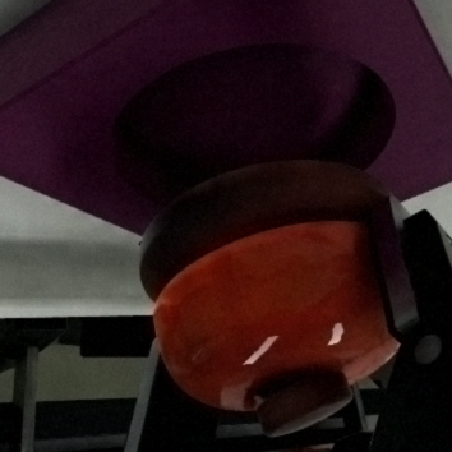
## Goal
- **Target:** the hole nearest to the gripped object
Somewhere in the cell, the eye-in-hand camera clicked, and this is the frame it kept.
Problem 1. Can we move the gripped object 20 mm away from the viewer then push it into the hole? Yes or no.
No. That move goes the wrong way. Swing the gripped object's back end 7° away from the viewer, pivoting on its leading end. Move the gripped object 20 mm toward the viewer. Then guide it straight in.
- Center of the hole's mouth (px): (257, 147)
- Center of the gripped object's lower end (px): (272, 244)
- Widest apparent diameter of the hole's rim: 288 px
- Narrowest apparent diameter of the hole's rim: 168 px
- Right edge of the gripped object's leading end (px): (397, 219)
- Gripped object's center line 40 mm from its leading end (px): (303, 391)
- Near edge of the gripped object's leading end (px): (257, 162)
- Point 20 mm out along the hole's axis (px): (269, 213)
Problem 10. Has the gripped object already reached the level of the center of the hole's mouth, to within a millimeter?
No
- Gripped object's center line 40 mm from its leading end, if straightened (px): (299, 397)
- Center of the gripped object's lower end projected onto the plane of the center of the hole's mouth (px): (262, 186)
